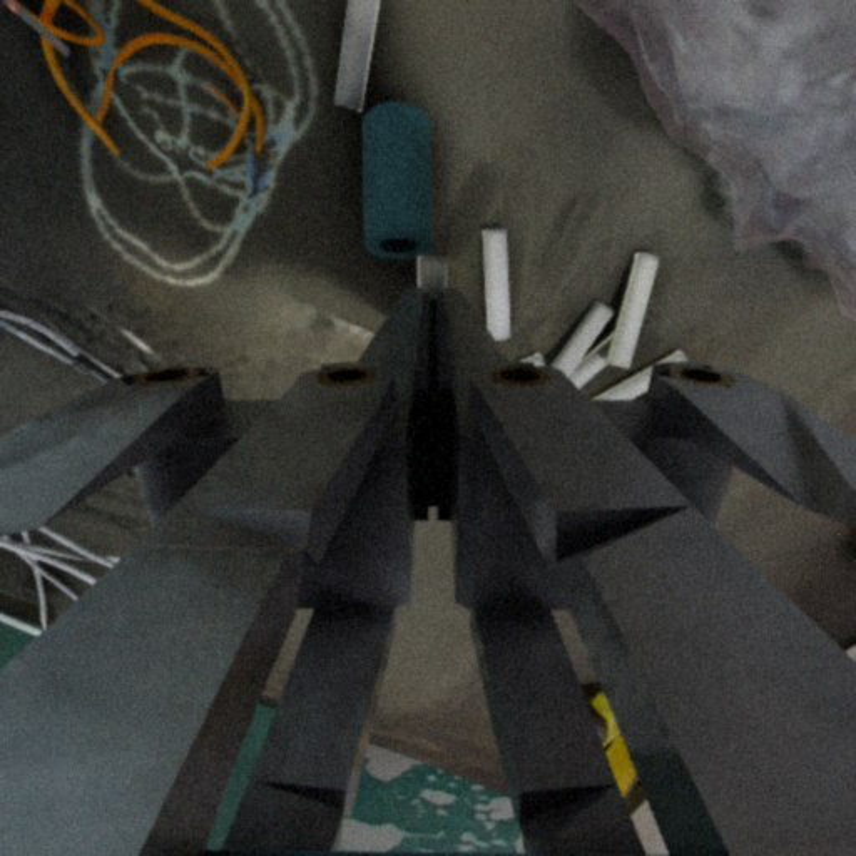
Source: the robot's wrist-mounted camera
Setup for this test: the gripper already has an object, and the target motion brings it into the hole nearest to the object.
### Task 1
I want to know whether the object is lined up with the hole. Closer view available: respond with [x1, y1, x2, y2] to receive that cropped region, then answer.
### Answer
[360, 170, 530, 340]
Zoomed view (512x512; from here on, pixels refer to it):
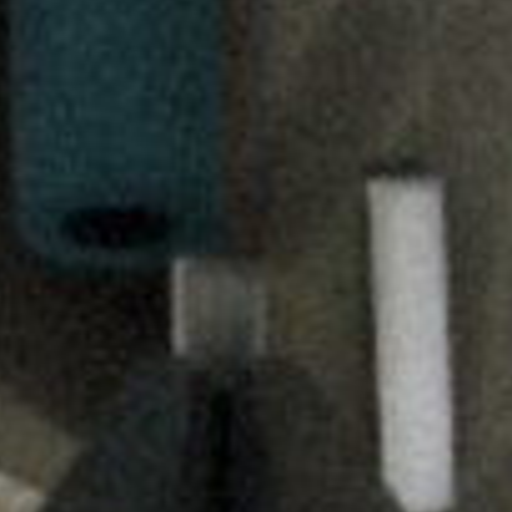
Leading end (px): (218, 257)
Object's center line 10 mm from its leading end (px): (218, 375)
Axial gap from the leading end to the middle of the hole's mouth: 3.5 mm
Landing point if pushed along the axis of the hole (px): (217, 217)
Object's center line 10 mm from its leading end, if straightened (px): (220, 369)

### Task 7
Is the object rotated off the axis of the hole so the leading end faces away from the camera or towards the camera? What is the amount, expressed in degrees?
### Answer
Towards, 19.6°

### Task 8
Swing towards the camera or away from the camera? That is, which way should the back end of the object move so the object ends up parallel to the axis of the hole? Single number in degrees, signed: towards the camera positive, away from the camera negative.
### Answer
19.6
